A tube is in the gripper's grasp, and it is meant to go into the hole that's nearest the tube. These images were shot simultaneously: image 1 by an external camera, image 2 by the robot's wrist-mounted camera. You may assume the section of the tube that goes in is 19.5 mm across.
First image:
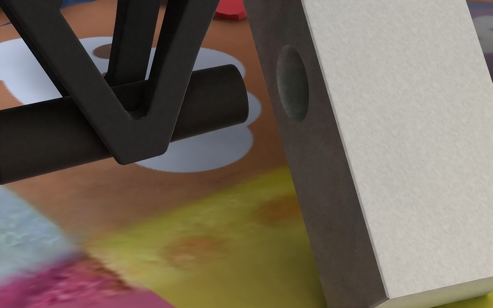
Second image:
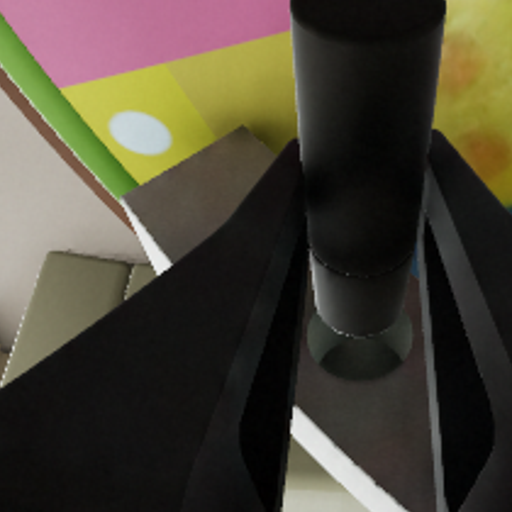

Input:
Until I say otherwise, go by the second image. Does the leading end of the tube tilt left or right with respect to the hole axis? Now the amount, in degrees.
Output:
left, 2 degrees
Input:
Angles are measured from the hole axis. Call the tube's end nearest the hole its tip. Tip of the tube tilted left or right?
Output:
Left
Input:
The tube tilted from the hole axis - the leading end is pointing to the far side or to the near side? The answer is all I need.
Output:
near side
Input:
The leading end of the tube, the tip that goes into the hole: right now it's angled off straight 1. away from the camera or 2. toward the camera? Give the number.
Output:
2
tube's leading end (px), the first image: (238, 93)
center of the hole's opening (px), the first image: (292, 84)
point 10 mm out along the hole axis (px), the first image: (261, 88)
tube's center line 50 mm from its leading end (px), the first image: (75, 130)
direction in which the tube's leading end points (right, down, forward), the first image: [0.93, -0.23, 0.28]
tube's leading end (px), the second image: (359, 301)
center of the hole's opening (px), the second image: (359, 334)
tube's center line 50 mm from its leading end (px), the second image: (364, 132)
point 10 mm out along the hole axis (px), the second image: (359, 317)
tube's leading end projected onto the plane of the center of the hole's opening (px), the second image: (360, 333)
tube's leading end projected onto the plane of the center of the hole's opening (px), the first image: (292, 85)
